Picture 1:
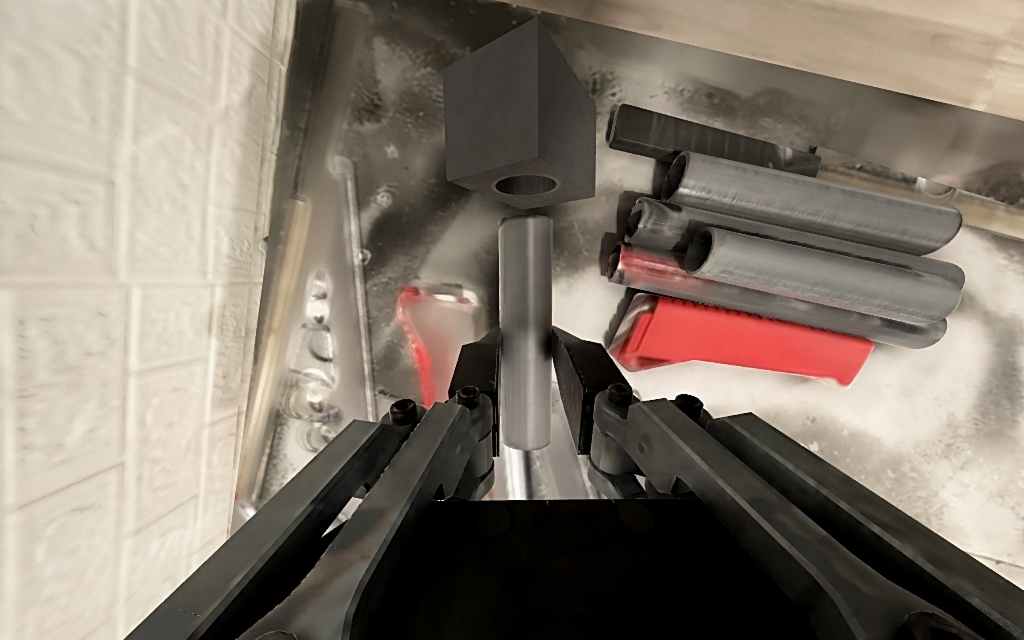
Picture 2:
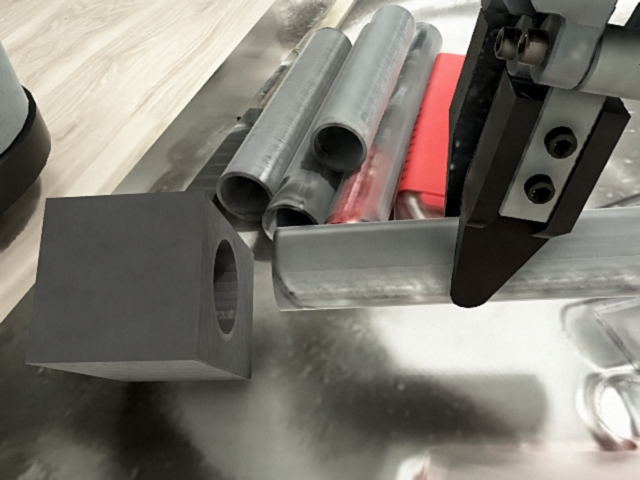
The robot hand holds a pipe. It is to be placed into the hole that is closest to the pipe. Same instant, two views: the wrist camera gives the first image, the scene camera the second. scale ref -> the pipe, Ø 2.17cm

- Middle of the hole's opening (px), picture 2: (226, 286)
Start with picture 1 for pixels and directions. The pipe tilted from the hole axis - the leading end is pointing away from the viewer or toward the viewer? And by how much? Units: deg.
1° away
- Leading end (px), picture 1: (525, 221)
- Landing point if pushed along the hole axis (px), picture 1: (525, 181)
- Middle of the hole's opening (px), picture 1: (525, 186)
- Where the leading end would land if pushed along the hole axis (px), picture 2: (221, 271)
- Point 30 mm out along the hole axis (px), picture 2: (336, 282)
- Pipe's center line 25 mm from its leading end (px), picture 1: (525, 283)
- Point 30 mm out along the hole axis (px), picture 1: (526, 258)
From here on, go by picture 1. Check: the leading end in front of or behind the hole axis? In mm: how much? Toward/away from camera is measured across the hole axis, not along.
6 mm in front
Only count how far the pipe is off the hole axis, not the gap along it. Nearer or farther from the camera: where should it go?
farther
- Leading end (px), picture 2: (280, 269)
